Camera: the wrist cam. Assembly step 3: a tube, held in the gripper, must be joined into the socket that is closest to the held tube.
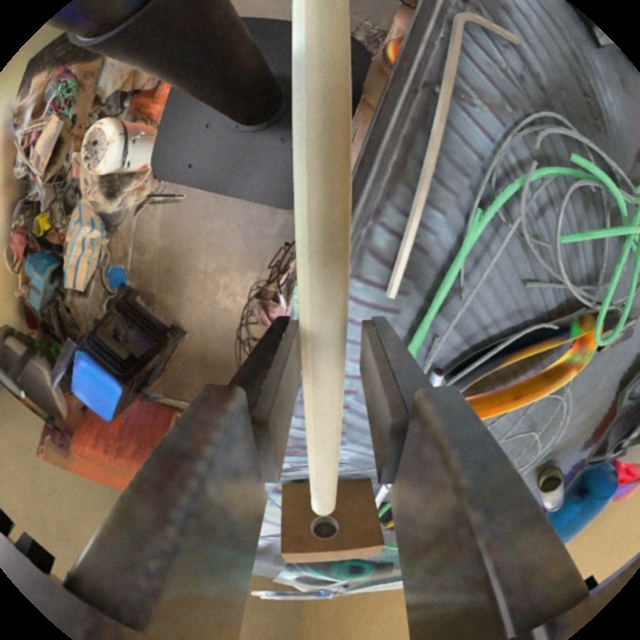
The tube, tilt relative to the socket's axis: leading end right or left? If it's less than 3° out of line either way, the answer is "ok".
ok

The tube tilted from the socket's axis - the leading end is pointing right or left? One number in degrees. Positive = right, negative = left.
-0.9

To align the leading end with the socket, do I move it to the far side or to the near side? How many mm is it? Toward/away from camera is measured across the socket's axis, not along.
Far side, 6 mm

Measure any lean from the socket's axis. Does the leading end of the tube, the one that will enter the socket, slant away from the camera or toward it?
away

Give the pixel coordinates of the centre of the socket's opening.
(324, 527)

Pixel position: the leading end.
(323, 505)

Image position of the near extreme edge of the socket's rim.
(325, 538)

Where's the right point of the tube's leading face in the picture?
(335, 505)

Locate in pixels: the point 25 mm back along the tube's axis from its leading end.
(323, 489)

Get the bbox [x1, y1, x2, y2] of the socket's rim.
[312, 516, 337, 538]

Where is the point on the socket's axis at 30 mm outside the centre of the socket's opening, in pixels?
(324, 514)

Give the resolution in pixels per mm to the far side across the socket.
1.1

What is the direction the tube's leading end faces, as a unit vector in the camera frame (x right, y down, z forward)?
[0.01, 0.88, 0.48]

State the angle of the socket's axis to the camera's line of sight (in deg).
20.4°

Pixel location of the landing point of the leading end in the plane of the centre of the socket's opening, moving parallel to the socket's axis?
(324, 533)

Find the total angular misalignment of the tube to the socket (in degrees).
2.0°
